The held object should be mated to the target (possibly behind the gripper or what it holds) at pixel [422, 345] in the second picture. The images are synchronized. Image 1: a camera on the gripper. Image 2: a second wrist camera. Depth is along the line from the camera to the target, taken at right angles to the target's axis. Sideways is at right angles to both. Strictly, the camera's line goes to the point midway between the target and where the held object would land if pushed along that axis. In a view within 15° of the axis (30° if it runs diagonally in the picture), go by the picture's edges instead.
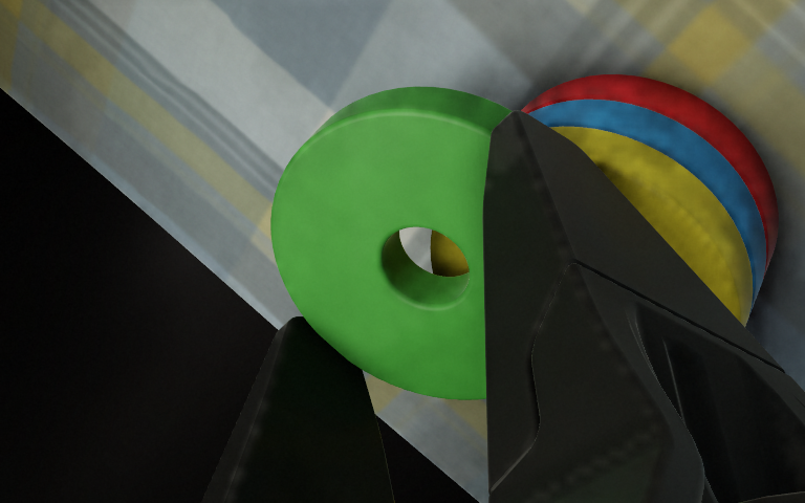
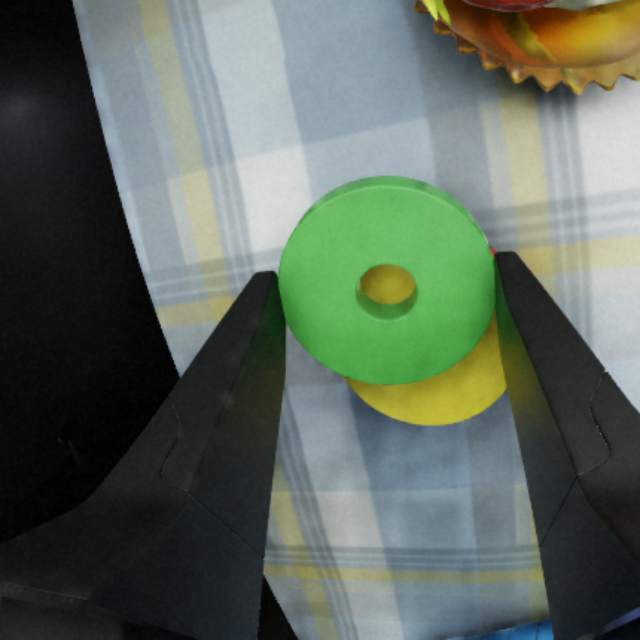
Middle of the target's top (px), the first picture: (571, 296)
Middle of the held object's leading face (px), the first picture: (442, 237)
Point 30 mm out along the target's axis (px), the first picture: (476, 450)
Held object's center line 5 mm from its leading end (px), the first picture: (430, 257)
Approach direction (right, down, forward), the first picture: [0.48, -0.55, 0.68]
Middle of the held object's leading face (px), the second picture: (388, 277)
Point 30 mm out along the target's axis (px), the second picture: (395, 418)
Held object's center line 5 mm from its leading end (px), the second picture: (387, 287)
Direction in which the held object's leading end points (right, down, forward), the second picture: [0.08, -0.45, 0.89]
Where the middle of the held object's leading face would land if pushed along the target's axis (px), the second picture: (392, 270)
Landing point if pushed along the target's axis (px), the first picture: (457, 220)

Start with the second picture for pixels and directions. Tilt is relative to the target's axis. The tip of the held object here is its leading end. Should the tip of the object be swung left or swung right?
It should be swung right.

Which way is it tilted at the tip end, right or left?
left

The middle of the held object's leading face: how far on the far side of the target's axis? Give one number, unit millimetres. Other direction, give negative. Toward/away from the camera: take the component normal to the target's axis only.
-14

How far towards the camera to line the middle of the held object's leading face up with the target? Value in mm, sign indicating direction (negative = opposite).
-14

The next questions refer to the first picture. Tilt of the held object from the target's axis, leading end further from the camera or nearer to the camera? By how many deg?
9° further

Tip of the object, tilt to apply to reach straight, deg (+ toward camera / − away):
9°
